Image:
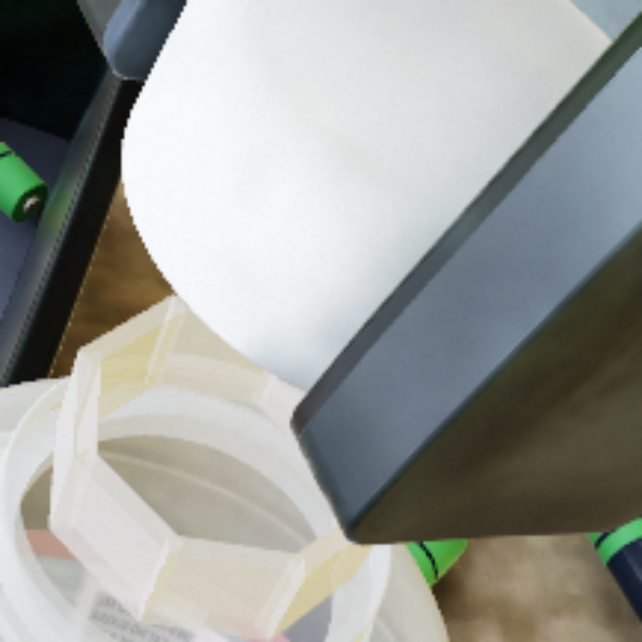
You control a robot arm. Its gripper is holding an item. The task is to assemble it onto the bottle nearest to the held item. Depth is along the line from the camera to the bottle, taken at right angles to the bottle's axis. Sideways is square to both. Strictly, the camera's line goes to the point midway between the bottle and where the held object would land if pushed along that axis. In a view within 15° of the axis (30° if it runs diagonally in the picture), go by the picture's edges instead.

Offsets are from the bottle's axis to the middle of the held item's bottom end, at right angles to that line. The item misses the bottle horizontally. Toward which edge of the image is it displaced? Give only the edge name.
right
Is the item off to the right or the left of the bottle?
It's off to the right.
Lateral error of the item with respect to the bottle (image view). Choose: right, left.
Right
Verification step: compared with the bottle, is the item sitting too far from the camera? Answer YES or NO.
YES
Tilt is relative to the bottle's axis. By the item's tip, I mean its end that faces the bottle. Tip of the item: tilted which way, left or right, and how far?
6° to the left
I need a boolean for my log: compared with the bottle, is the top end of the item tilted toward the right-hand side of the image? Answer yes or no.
yes
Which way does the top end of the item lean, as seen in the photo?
Right
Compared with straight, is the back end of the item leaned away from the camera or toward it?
Away from the camera
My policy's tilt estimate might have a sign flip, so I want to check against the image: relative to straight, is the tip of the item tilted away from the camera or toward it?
The tip is tilted toward the camera.
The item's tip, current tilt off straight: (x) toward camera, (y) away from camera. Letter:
x
